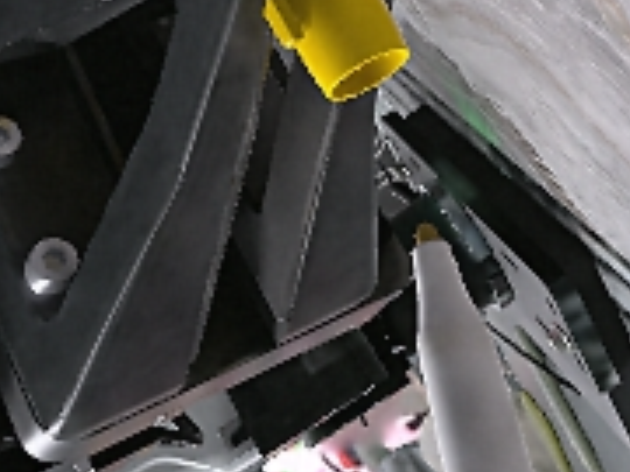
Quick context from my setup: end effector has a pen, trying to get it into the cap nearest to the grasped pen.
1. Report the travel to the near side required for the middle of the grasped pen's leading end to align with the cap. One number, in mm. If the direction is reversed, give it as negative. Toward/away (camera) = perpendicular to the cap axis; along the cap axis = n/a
0.8
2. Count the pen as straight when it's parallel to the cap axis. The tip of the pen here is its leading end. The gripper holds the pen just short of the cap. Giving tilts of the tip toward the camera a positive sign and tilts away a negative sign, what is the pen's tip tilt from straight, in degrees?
-12°
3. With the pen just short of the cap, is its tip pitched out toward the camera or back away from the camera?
Back away from the camera
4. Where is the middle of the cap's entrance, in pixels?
[369, 74]
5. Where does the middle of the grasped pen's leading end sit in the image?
[423, 223]
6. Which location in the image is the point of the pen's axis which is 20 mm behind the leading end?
[471, 408]
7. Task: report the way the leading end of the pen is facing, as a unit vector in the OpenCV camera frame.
[-0.19, -0.84, 0.50]
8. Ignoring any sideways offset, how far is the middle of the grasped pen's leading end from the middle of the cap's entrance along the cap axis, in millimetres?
17.6 mm
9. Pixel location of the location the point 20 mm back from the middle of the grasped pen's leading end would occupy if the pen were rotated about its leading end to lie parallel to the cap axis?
[520, 392]
